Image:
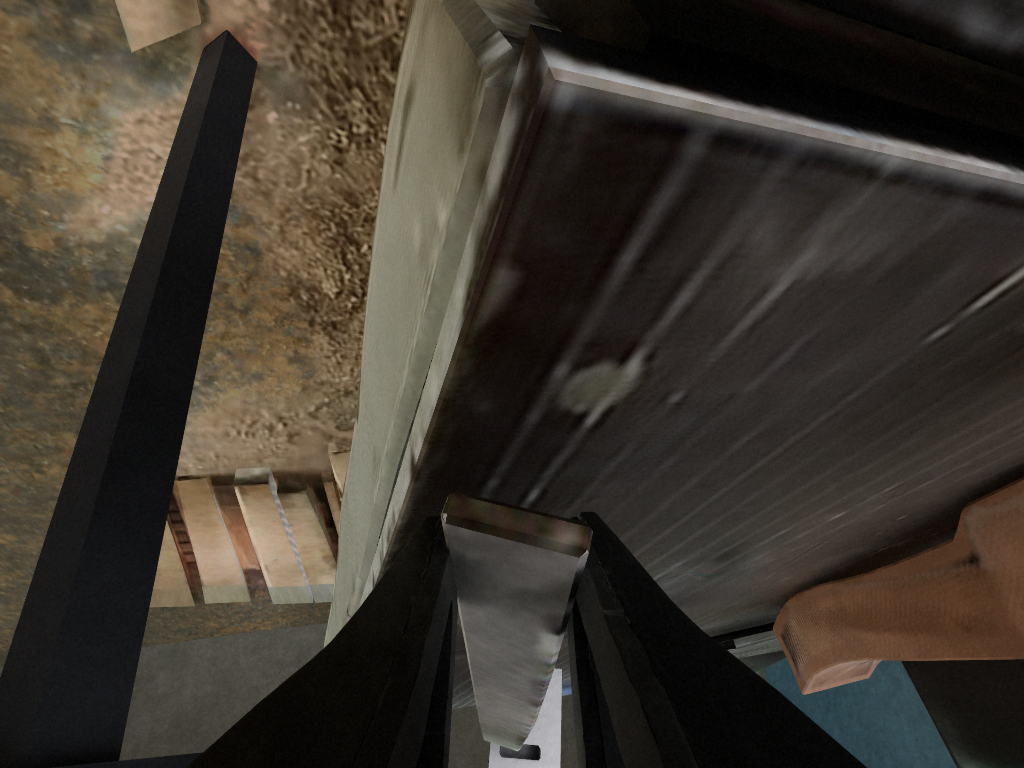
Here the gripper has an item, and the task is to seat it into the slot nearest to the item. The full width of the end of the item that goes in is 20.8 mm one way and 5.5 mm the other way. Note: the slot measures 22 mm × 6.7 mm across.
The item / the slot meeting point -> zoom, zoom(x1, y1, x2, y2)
zoom(430, 648, 550, 768)
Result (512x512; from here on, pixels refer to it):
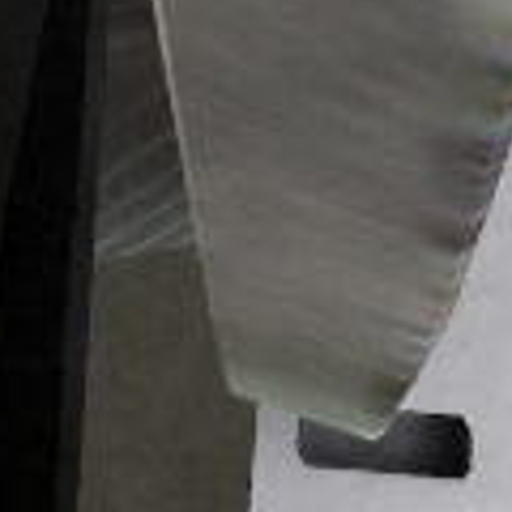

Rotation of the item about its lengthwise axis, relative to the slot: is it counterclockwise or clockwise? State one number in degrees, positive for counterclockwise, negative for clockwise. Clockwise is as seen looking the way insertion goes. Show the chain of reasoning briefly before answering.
Across its leading end, its midline runs from x=229, y=369 to x=383, y=421
Matched to the slot, that would run from x=225, y=388 to x=386, y=402
So it's rolled about 11° clockwise
So: -11

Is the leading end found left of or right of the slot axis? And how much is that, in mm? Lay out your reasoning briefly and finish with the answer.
Leading end at x=305, y=395, slot at x=384, y=440
Gap along the axis ≈ 1.4 mm
Pushed straight in, it lands at x=306, y=395
Its miss has a component of 78.5 px left
Scale that way ≈ 7.96 px/mm
Offset = 78.5 / 7.96 = 9.9 mm
So: 9.9 mm left

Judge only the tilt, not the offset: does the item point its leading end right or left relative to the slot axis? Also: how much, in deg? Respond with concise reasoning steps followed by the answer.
Leading end at x=305, y=395
50 mm back along its center line: x=307, y=346
If it were straight, that would be at x=298, y=385
The difference has a component of 8.4 px right
At about 9.23 px/mm, that's 8.4 / 9.23 = 0.9 mm
Its back end leans asin(0.9 / 50) = 1° that way, so its leading end points left
So: 1 deg left

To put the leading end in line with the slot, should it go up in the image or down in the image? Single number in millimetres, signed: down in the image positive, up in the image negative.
4.7

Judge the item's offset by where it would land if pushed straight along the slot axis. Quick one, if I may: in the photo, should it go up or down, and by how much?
Down, 4.7 mm

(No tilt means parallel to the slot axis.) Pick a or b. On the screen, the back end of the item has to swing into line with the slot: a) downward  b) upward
a

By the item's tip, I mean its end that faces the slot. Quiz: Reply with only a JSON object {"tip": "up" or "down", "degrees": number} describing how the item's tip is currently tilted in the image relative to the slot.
{"tip": "down", "degrees": 4}

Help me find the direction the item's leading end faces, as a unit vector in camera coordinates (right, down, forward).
[-0.02, 0.62, 0.78]

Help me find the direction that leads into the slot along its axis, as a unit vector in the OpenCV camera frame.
[0.00, 0.56, 0.83]

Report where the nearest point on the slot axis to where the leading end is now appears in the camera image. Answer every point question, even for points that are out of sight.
x=384, y=440
